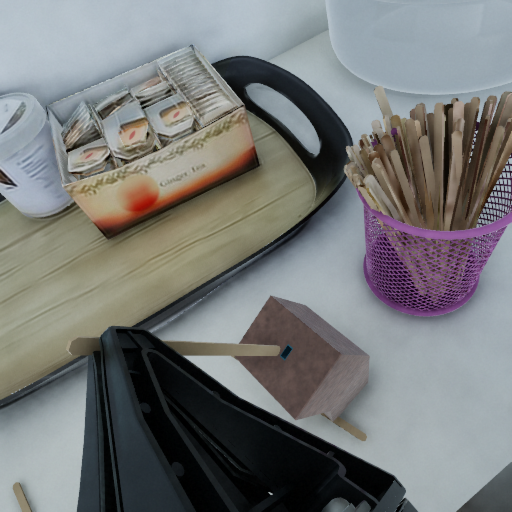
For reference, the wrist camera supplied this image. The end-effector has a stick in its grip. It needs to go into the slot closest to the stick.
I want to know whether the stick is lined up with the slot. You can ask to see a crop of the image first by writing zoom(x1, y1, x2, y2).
zoom(210, 290, 310, 390)
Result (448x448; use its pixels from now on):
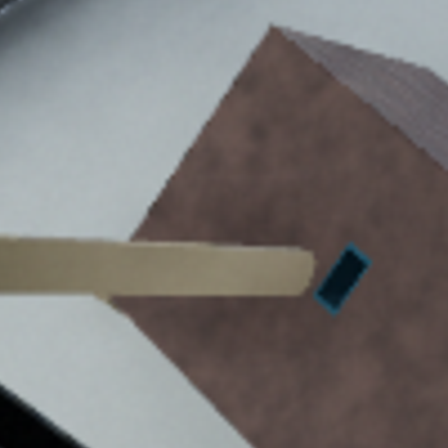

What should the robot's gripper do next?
Roll the stick 20 deg clockwise, as seen from its back end. Then push it straight in.

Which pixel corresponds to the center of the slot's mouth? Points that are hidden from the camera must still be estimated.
(342, 279)

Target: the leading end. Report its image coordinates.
(307, 272)

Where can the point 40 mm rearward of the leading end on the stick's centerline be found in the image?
(89, 266)

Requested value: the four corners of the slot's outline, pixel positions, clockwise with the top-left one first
(348, 247), (367, 264), (335, 310), (317, 293)

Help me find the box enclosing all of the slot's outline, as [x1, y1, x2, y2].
[317, 247, 367, 310]

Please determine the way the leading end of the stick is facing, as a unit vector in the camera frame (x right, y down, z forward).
[0.53, 0.21, 0.82]

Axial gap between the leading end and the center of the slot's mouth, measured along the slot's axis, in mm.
8.7 mm

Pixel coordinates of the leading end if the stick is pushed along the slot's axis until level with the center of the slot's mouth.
(345, 274)

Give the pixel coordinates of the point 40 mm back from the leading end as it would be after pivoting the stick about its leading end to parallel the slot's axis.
(89, 260)

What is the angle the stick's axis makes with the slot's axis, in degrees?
1 deg
